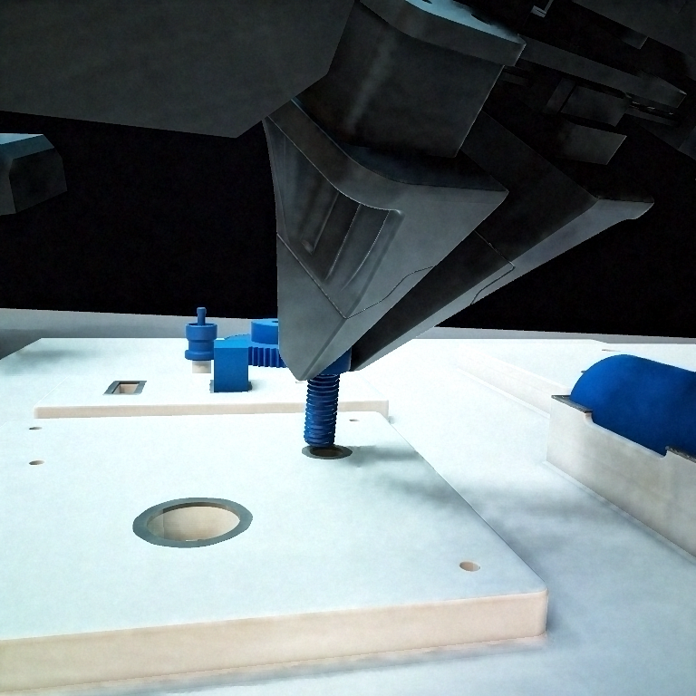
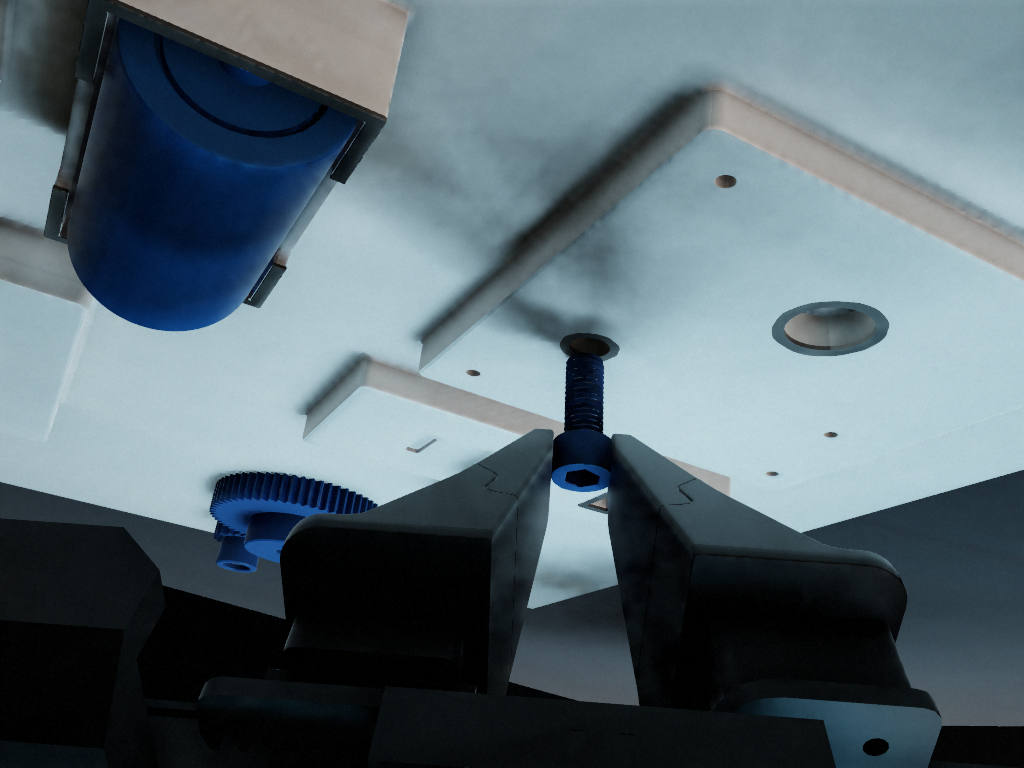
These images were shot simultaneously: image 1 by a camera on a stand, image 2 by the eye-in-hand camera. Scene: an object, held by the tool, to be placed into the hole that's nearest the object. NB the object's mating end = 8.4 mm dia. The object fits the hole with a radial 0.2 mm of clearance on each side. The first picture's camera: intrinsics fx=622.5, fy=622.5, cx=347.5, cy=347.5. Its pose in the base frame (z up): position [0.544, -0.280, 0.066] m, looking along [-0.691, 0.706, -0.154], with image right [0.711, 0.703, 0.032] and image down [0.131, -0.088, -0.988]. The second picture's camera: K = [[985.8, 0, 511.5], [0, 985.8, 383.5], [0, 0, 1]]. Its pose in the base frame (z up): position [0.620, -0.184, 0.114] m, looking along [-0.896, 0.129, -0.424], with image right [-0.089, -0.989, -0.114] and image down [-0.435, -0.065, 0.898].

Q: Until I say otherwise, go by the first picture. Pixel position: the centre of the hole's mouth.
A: [326, 451]
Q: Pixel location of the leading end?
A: [318, 440]
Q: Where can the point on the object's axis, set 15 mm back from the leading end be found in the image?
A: [322, 386]
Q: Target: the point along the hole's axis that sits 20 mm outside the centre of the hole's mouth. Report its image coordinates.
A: [328, 375]
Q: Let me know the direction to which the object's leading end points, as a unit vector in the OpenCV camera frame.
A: [-0.07, 0.96, 0.27]
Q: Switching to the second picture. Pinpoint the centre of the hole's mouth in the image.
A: [589, 347]
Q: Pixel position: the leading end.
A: [585, 363]
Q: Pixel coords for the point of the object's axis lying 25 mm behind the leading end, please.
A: [582, 465]
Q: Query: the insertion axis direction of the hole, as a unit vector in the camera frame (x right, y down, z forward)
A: [0.11, -0.90, 0.42]
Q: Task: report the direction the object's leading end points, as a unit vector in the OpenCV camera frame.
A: [0.06, -0.84, 0.53]
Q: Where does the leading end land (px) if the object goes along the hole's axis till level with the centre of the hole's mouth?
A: [585, 355]
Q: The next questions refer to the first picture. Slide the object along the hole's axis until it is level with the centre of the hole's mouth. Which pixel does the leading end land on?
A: [318, 447]
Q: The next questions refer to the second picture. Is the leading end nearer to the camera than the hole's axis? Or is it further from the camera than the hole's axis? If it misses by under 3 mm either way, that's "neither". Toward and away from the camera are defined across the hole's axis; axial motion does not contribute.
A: Further
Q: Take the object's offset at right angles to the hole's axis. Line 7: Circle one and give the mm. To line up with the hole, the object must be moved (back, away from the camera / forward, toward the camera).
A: Forward, toward the camera, 3.9 mm
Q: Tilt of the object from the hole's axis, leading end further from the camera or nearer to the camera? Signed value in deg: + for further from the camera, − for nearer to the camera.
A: +7
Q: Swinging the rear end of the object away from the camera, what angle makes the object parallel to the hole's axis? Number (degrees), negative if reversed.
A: +7
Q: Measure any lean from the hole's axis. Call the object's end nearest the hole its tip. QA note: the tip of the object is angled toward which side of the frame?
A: Left
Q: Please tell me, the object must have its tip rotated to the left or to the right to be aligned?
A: To the right.
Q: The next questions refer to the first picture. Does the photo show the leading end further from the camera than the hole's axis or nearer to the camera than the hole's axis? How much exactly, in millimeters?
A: Further, 3.3 mm
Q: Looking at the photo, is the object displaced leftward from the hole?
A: Yes
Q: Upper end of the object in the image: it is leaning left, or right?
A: right
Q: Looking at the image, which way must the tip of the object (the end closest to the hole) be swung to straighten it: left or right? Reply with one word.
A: right
